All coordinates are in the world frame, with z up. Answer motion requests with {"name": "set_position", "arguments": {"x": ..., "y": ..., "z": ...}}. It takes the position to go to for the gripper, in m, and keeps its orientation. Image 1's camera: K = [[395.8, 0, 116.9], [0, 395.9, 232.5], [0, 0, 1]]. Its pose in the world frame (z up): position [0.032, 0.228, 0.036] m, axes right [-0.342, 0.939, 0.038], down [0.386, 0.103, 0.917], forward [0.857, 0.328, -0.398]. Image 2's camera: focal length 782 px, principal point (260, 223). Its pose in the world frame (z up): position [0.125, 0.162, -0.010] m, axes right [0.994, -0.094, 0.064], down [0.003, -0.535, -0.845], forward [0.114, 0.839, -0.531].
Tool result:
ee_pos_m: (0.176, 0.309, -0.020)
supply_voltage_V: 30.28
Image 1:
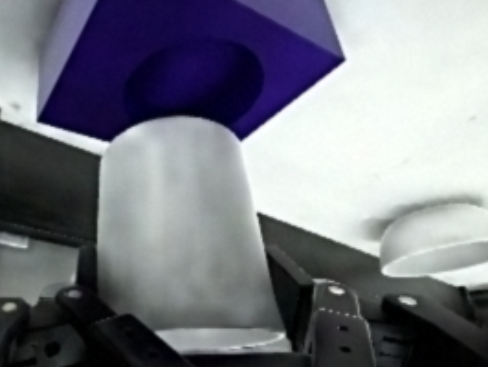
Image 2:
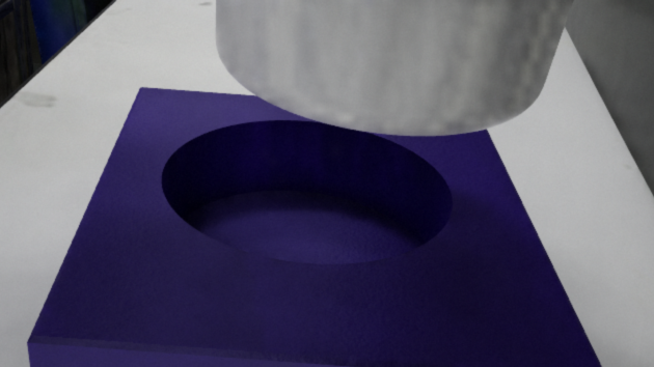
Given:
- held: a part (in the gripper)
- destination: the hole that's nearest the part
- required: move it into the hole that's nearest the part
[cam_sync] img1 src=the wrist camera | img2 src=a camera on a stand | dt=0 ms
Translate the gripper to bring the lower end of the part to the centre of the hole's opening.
{"name": "set_position", "arguments": {"x": 0.167, "y": 0.319, "z": -0.050}}
